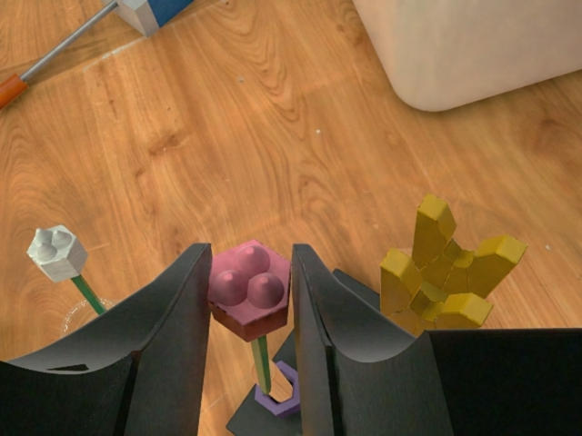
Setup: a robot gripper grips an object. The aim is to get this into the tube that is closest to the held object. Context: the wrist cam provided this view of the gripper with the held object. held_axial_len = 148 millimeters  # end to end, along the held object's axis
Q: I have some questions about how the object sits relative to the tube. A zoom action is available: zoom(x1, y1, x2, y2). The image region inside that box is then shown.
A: zoom(210, 316, 330, 436)
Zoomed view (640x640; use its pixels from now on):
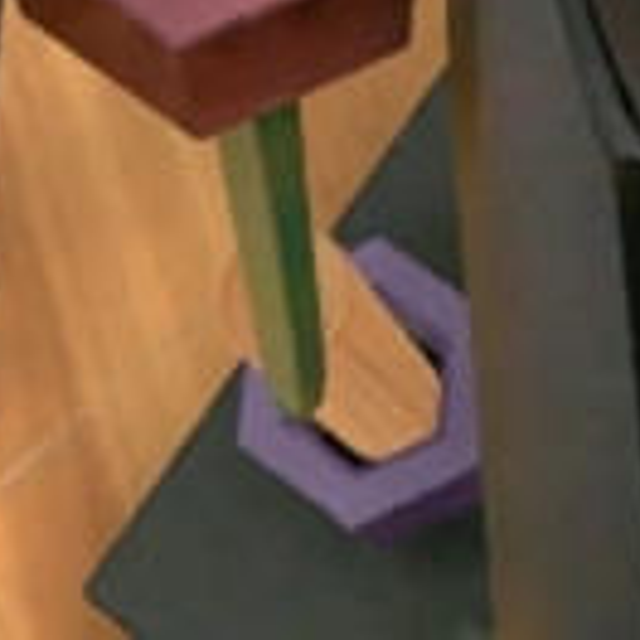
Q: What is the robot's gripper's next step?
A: Tilt the object's back end 7 degrees left and 2 degrees down in the image, pivoting on its bottom. Shift the object 8.9 mm up in the image. Then guide it straight in.
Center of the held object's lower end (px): (298, 395)
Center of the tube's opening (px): (284, 294)
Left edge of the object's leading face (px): (274, 395)
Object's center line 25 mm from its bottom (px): (290, 337)
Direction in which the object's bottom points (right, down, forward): [-0.01, 0.46, 0.89]
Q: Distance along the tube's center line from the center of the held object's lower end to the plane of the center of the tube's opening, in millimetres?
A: Unclear when looking along the axis: roughly 0 to 21 mm. A side view would settle it.
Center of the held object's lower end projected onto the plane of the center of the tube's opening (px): (302, 398)
